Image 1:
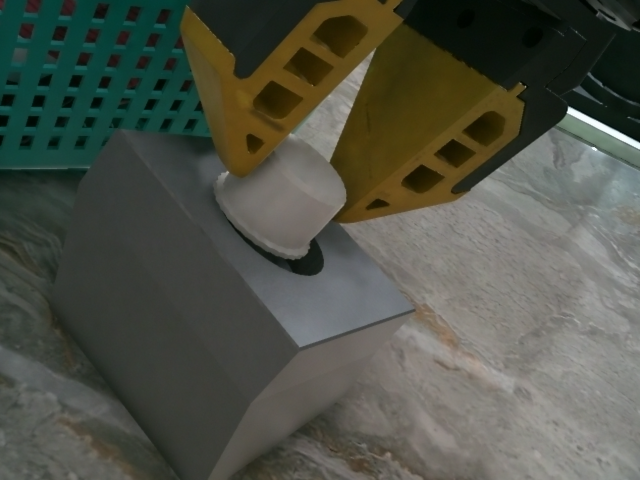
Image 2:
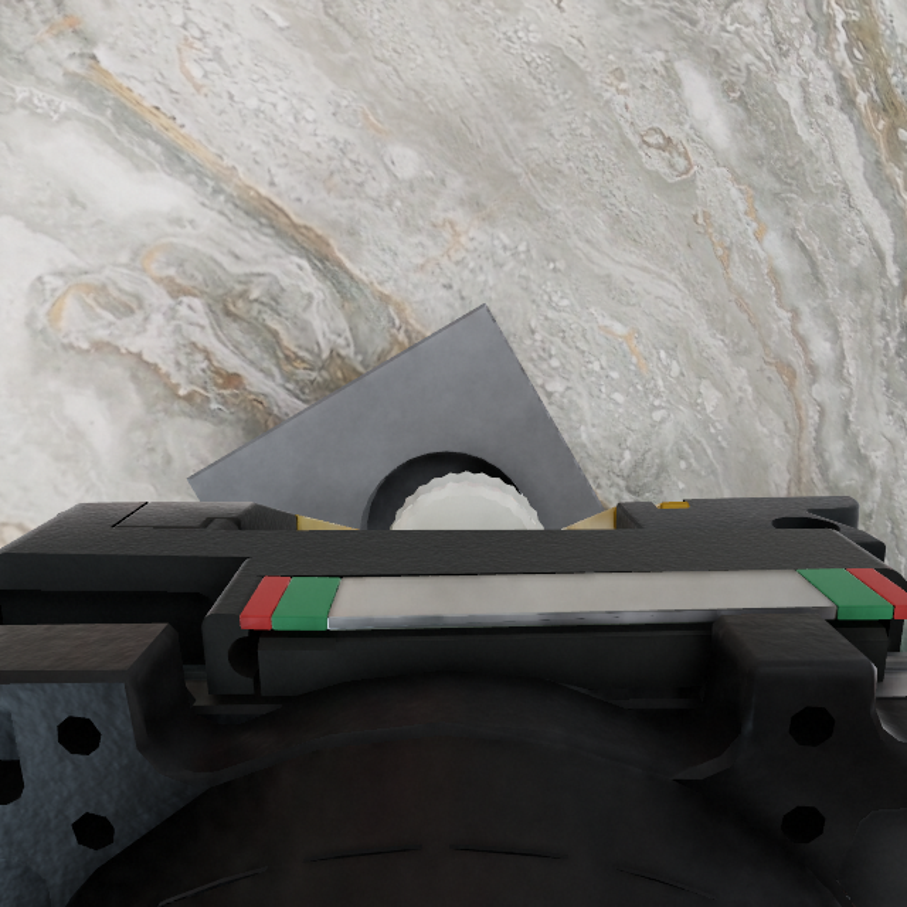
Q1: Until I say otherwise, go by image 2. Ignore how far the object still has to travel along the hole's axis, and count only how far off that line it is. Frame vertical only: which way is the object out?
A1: Toward the bottom

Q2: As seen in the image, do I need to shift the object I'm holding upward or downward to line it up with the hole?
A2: upward

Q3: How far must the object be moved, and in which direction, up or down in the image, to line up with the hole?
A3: 2.3 mm up

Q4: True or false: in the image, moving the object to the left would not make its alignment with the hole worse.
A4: True
